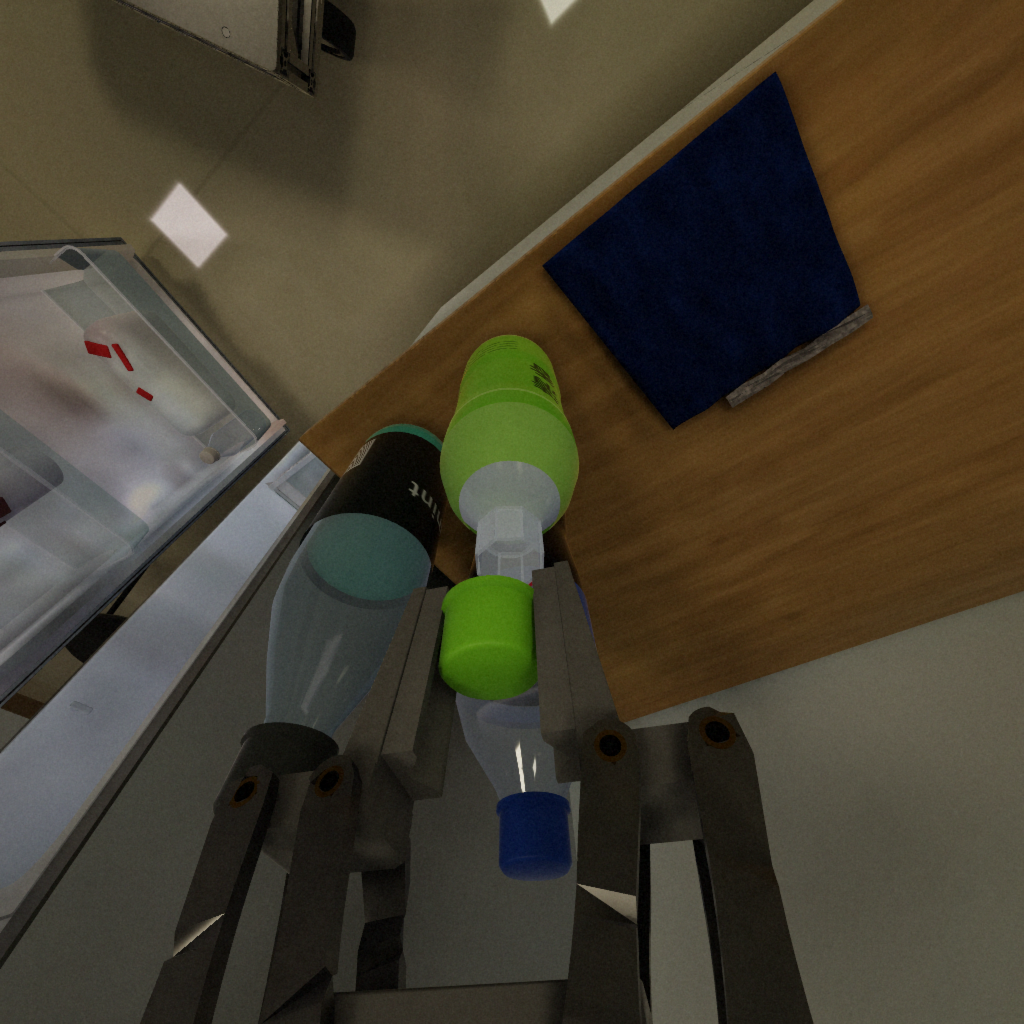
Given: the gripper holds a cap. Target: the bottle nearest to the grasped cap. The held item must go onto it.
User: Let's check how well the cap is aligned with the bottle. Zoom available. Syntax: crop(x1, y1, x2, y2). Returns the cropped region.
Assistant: crop(400, 480, 610, 690)
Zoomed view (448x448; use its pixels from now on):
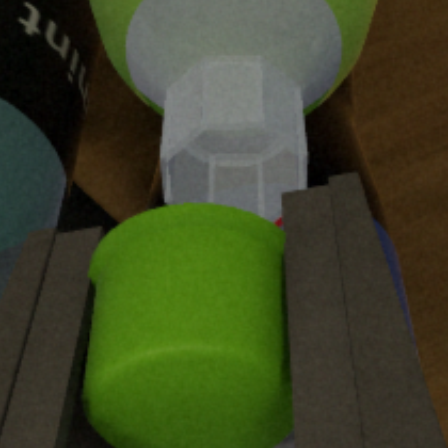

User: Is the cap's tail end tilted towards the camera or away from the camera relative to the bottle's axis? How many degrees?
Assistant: 2° away
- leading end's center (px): x=197, y=278
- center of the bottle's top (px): x=234, y=179
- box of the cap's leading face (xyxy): [88, 203, 304, 344]
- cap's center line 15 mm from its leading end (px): x=196, y=365
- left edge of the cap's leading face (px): x=88, y=279
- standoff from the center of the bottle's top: 22.0 mm
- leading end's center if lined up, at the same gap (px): x=234, y=277
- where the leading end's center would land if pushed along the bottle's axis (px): x=201, y=180
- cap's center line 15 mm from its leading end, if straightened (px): x=194, y=363
